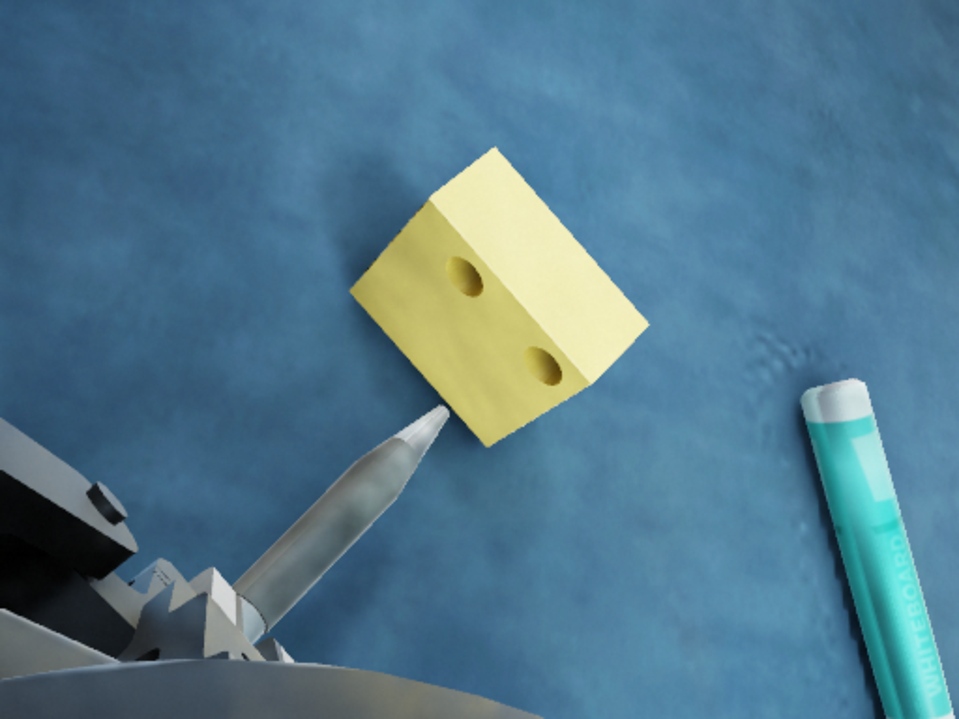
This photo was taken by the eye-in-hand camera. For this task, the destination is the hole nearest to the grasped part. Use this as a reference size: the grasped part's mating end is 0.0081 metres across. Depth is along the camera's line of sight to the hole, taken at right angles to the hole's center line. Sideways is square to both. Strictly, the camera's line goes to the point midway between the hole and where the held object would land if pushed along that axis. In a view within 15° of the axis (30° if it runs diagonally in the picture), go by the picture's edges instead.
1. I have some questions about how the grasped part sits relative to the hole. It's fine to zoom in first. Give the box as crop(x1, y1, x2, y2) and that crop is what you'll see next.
crop(370, 220, 690, 540)
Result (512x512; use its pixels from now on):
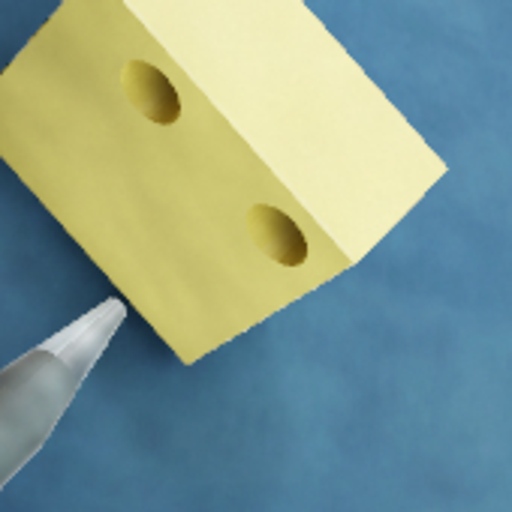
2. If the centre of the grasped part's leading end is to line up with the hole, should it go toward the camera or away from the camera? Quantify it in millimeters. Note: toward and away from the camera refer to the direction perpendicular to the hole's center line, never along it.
toward, 2.4 mm
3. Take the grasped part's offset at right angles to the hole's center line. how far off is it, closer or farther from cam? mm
farther, 2.4 mm
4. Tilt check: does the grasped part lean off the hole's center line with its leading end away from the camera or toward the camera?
away
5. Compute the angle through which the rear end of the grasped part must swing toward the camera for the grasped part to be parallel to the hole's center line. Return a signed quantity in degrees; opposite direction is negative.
-6
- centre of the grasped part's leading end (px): [116, 307]
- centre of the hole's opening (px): [276, 235]
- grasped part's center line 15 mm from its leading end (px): [40, 384]
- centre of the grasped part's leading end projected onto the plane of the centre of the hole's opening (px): [228, 202]
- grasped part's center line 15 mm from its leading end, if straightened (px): [32, 386]
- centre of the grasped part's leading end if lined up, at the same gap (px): [165, 343]
